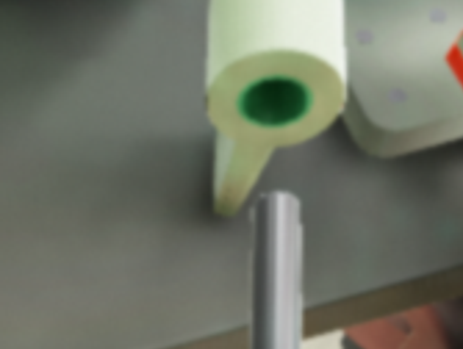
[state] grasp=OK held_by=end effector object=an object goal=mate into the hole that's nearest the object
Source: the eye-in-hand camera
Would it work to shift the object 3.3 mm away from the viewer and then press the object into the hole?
Yes. It's already straight, so go ahead.
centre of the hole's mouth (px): (274, 102)
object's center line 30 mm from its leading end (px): (275, 311)
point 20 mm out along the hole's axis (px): (274, 165)
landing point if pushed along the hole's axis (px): (275, 93)
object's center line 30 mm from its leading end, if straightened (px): (276, 312)
